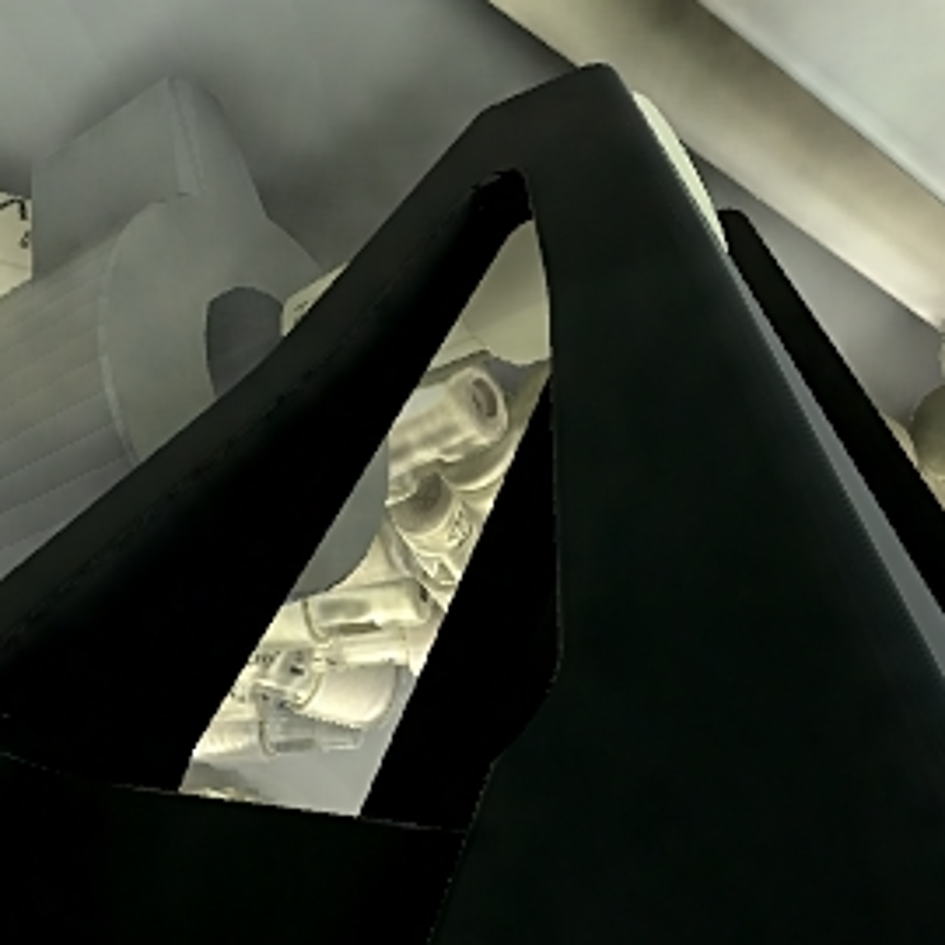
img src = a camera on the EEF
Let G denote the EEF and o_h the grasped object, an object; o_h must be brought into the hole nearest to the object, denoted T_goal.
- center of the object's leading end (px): (316, 355)
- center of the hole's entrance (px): (270, 376)
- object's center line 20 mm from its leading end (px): (462, 284)
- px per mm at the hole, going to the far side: 5.2
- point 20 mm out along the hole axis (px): (414, 307)
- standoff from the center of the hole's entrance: 6.4 mm
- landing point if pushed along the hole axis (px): (273, 376)
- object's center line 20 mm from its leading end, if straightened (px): (466, 283)
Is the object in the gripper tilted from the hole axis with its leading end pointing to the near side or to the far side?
far side
